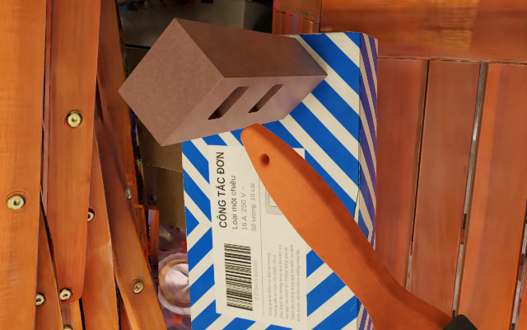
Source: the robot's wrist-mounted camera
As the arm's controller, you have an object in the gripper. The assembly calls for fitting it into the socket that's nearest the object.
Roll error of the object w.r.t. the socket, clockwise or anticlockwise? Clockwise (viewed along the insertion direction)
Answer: anticlockwise
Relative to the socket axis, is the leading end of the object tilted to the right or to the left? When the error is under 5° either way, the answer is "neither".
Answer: neither
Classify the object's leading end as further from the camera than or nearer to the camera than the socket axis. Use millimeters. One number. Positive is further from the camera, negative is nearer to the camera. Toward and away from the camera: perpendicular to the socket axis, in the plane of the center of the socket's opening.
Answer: -1.6
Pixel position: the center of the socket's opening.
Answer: (228, 103)
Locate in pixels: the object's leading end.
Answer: (247, 127)
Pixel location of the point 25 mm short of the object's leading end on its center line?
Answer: (284, 174)
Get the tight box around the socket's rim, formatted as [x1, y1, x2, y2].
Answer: [206, 85, 250, 120]
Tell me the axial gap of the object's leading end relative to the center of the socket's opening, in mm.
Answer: 13.6
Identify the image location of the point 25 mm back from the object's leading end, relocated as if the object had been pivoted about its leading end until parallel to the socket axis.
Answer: (285, 174)
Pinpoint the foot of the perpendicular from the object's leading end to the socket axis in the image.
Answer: (248, 127)
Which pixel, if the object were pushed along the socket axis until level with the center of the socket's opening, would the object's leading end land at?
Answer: (226, 103)
